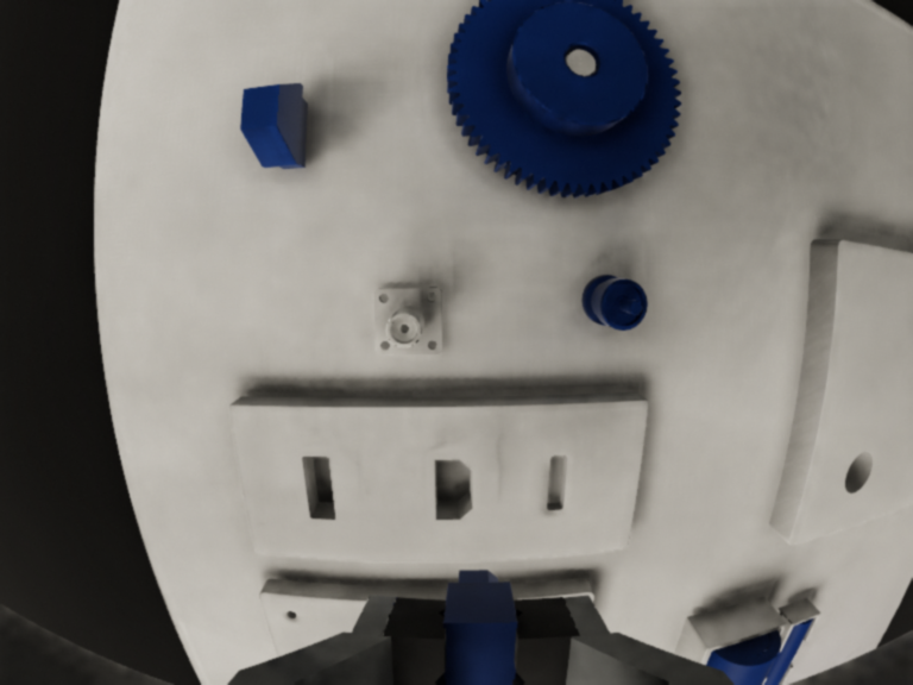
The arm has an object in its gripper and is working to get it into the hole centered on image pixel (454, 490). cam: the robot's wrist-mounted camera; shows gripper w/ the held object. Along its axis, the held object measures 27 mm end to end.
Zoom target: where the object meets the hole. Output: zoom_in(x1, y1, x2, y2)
zoom_in(330, 315, 700, 685)
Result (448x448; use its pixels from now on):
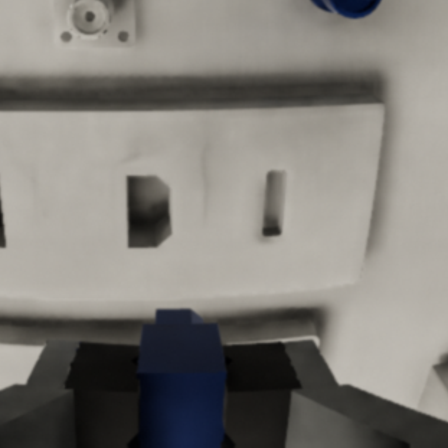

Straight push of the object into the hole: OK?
No. Tilt the object's tail end 3° right and 14° away from the camera, pivoting on its leading end. Shift the object 3.5 mm left and 10.4 mm towards the camera. Then guide it straight in.

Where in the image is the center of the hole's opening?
(149,212)

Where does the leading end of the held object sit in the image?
(179,349)

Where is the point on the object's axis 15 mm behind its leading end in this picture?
(180,392)

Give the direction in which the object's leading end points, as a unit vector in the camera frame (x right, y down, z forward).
[0.03, 0.07, 1.00]

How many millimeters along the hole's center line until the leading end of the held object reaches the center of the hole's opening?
34.9 mm

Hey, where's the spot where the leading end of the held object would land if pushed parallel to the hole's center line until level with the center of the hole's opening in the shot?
(168,250)
